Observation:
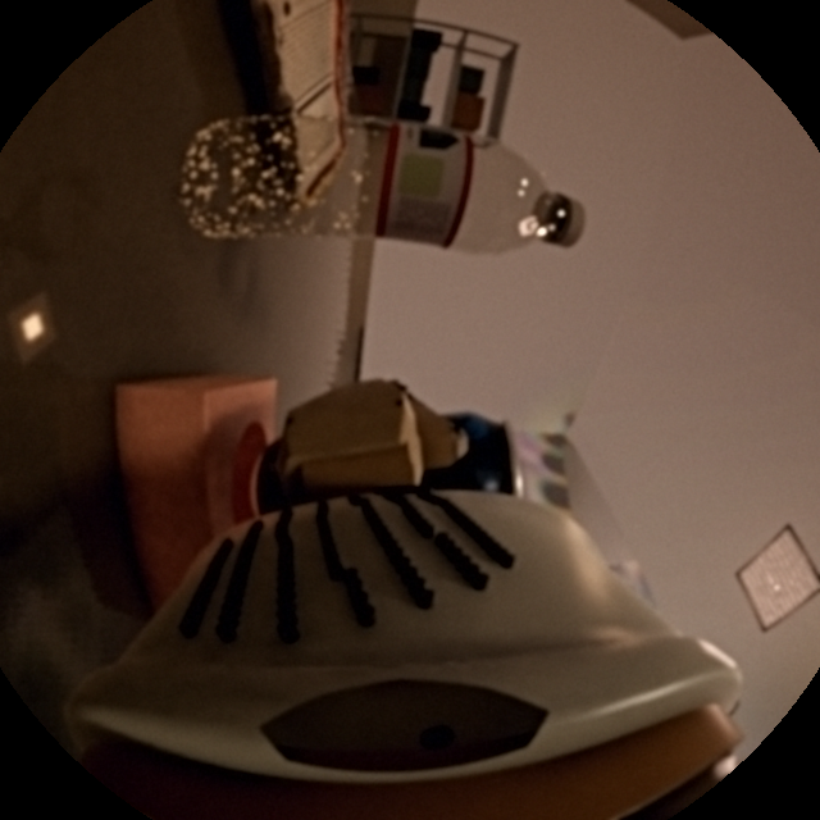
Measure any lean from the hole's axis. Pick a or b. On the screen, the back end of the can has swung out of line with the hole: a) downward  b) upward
b
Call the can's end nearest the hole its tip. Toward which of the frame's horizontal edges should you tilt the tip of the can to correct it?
Toward the top edge
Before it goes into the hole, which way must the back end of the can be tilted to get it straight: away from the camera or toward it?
The back end must be tilted 24° away from the camera.
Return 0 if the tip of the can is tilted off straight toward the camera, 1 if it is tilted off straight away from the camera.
1
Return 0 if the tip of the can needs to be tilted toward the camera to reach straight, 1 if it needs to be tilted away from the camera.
0
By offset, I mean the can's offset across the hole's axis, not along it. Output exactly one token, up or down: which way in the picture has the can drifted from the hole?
down
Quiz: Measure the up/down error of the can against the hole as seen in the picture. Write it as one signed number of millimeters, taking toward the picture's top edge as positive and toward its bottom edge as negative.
-3.5 mm
